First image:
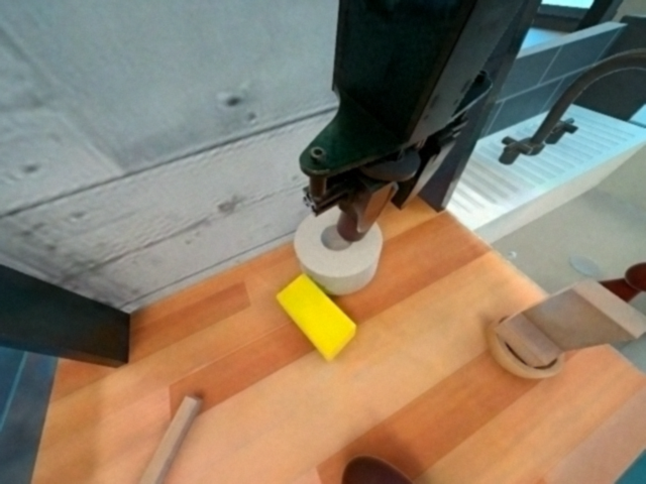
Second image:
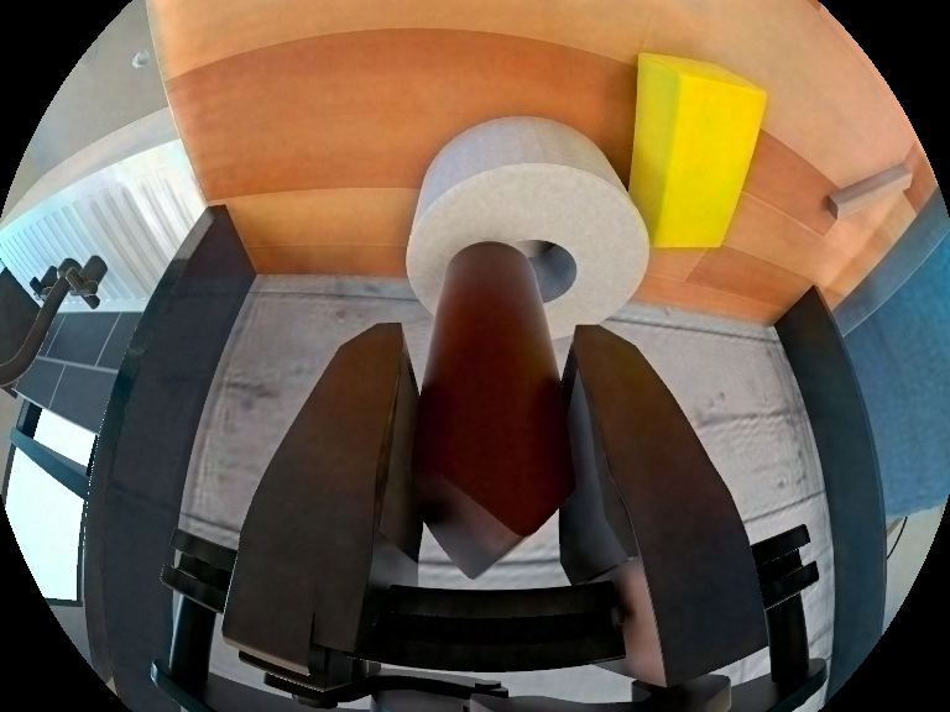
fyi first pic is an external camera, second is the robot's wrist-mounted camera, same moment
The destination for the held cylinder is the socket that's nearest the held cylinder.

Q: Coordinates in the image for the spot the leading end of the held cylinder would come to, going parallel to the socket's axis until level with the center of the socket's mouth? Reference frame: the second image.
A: (489, 267)
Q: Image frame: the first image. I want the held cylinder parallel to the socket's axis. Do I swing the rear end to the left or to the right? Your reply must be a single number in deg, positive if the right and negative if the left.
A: -10.6
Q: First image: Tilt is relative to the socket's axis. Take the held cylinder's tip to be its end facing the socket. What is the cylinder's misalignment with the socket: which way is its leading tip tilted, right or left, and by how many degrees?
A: Left, 10.6 degrees
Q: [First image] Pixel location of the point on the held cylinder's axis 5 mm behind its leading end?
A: (353, 225)
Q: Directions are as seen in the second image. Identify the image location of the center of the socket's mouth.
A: (530, 275)
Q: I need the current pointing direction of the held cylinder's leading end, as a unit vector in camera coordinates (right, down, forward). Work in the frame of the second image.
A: [0.02, -0.67, 0.74]
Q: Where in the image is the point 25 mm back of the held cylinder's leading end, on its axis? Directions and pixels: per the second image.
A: (490, 336)
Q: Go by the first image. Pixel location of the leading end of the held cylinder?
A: (351, 227)
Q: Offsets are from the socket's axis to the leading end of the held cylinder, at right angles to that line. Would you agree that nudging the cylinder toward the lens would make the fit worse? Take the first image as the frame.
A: No
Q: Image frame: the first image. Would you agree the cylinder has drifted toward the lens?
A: No
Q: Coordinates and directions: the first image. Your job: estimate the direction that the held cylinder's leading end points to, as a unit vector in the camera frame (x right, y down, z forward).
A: [-0.09, 0.37, 0.93]
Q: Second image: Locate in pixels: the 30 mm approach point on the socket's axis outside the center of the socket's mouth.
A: (540, 358)
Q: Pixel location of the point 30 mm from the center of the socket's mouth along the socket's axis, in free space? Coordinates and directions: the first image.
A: (336, 213)
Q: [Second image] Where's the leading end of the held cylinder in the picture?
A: (489, 282)
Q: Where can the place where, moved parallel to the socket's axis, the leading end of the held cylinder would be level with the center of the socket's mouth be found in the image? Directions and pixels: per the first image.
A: (351, 232)
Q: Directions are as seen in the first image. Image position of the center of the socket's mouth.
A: (337, 237)
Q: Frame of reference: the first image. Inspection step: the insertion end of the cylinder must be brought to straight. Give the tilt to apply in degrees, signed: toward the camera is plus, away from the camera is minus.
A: 13.3°
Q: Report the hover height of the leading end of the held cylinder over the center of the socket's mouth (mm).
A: 6 mm
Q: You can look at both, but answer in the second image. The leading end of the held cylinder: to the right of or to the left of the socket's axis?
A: left
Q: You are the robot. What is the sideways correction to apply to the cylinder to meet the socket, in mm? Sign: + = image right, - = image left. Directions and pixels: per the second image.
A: +13 mm
